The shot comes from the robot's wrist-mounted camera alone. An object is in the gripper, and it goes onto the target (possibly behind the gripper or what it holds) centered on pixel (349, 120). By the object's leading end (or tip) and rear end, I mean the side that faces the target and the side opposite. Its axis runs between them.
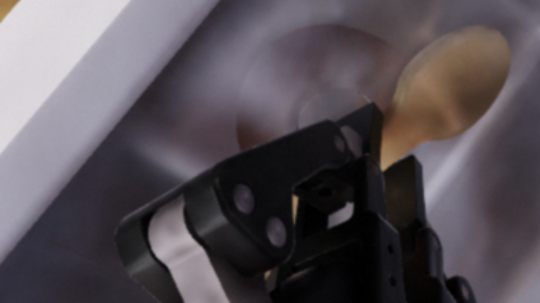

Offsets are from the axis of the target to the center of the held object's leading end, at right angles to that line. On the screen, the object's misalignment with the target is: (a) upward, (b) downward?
(b) downward
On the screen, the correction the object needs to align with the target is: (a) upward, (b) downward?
(a) upward
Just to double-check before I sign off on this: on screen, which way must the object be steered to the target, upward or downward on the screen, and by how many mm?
Upward, 4.4 mm
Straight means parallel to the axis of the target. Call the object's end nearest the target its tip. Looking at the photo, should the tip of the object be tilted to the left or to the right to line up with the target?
To the left.
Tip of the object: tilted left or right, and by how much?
Right by 2°
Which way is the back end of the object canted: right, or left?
It's canted left.
